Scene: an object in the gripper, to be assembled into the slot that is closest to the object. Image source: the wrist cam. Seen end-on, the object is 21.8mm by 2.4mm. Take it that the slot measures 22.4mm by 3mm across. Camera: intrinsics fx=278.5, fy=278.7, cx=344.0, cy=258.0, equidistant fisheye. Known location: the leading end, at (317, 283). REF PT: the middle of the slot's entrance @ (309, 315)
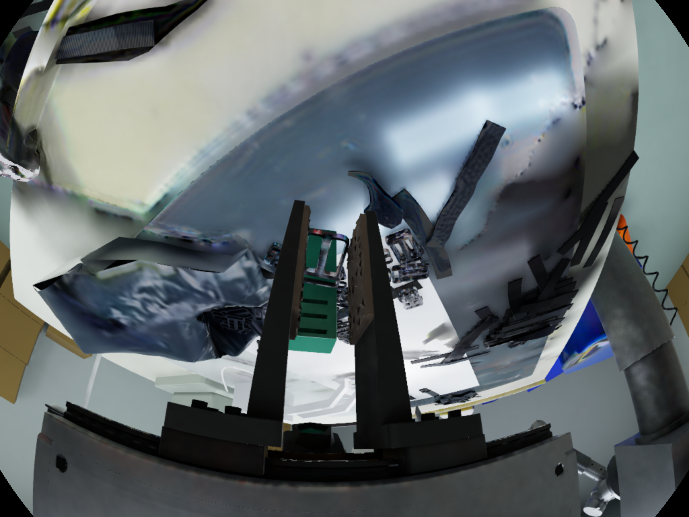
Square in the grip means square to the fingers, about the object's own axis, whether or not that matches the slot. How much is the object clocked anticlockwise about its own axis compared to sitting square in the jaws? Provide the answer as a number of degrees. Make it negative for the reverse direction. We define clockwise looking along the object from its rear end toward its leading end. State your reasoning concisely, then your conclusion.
Across its leading end, its midline runs from (296, 279) to (337, 287)
Square in the fingers, that would run from (296, 281) to (337, 285)
So it's rolled about 5° clockwise
Answer: -5
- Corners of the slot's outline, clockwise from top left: (291, 311), (327, 314), (327, 319), (290, 315)
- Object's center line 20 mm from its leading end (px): (322, 257)
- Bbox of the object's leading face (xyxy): [296, 277, 337, 289]
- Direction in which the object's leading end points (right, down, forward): [-0.20, 0.65, 0.73]
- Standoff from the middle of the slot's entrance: 33.9 mm
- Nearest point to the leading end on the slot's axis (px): (315, 283)
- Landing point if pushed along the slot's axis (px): (310, 315)
